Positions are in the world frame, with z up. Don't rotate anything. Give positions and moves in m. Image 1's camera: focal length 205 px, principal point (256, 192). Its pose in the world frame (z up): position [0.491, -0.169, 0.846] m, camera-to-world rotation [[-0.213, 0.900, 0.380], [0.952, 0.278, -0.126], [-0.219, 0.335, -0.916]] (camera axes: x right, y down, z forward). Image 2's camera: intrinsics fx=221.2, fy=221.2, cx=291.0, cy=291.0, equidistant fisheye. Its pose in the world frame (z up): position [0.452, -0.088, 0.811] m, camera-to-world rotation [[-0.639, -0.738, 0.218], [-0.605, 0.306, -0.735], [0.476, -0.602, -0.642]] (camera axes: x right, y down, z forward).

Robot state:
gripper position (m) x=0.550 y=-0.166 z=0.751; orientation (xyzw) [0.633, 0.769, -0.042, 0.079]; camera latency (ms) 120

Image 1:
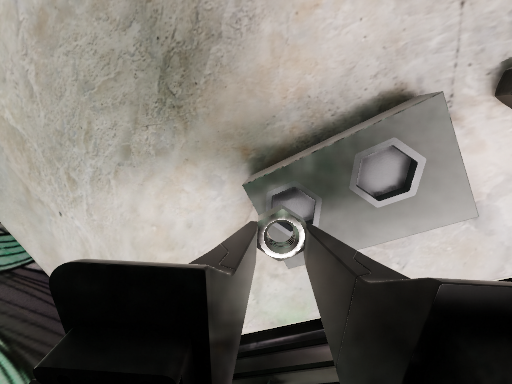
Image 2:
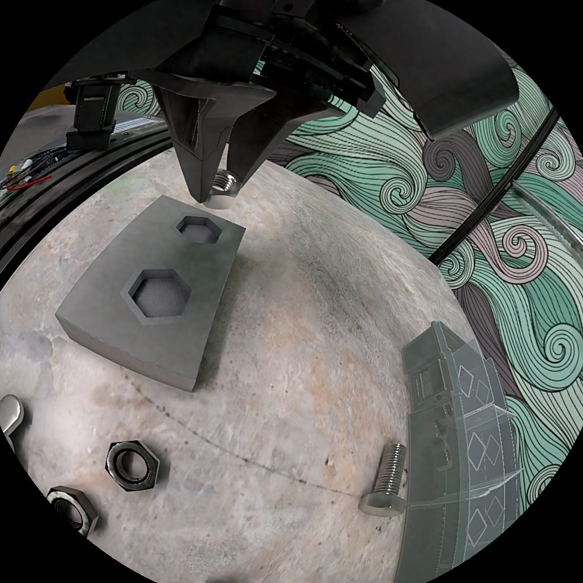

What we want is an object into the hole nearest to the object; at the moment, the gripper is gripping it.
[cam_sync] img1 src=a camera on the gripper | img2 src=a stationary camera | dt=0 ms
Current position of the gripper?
x=0.550 y=-0.166 z=0.751

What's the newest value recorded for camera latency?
120 ms

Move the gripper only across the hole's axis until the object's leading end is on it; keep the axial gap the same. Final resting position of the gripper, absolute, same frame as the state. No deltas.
x=0.548 y=-0.161 z=0.751

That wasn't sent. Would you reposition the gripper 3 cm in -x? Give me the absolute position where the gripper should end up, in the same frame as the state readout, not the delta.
x=0.520 y=-0.166 z=0.751
